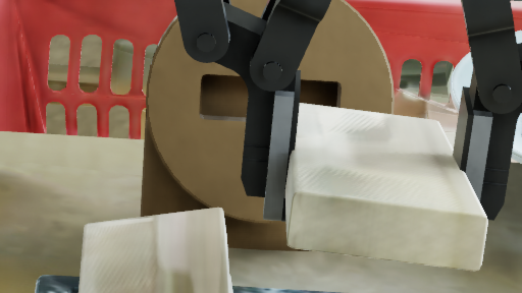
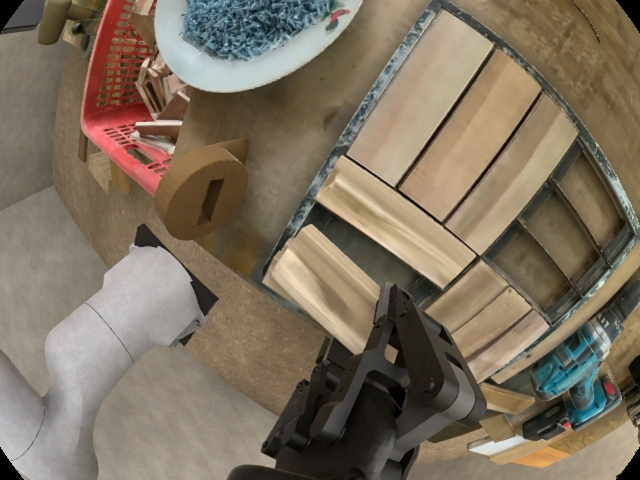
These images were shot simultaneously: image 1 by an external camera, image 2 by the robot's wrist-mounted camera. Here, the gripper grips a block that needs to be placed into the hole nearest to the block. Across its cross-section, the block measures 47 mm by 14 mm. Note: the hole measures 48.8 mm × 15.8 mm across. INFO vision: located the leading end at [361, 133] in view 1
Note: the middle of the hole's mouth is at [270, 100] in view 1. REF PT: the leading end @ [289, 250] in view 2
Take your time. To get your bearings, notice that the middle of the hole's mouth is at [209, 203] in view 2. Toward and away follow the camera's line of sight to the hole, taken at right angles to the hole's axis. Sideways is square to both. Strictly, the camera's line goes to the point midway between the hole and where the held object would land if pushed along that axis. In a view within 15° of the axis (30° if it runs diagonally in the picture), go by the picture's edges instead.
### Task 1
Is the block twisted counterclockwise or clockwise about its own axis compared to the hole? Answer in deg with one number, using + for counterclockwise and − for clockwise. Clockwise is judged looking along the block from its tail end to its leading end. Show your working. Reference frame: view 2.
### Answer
Across its leading end, its midline runs from [273, 271] to [307, 225]
Matched to the hole, that would run from [275, 270] to [305, 225]
So it's rolled about 4° clockwise
Final answer: -4
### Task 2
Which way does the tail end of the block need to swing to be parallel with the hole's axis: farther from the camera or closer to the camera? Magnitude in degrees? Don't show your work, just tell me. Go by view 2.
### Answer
closer, 4°
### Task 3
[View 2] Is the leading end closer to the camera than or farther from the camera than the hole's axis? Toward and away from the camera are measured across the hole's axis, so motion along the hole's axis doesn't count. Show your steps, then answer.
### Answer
Leading end at [289, 250], hole at [209, 203]
Gap along the axis ≈ 84.4 mm
Pushed straight in, it lands at [218, 179]
Its miss has a component of 11.0 px closer to the camera
Scale that way ≈ 0.7 px/mm
Offset = 11.0 / 0.7 = 15.7 mm
Final answer: closer
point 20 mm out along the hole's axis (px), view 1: [272, 105]
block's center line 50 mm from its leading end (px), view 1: [368, 161]
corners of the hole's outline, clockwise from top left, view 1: [201, 73], [341, 81], [338, 127], [198, 119]
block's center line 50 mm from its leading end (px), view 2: [343, 301]
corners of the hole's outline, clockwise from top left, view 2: [209, 180], [225, 178], [209, 222], [196, 226]
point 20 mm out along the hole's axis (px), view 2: [222, 217]
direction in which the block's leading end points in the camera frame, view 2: [-0.72, -0.67, 0.15]
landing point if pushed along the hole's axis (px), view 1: [340, 107]
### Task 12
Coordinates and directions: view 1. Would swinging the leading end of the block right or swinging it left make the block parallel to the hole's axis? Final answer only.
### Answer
left
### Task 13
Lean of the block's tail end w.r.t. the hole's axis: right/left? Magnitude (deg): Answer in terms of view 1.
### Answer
left, 3°
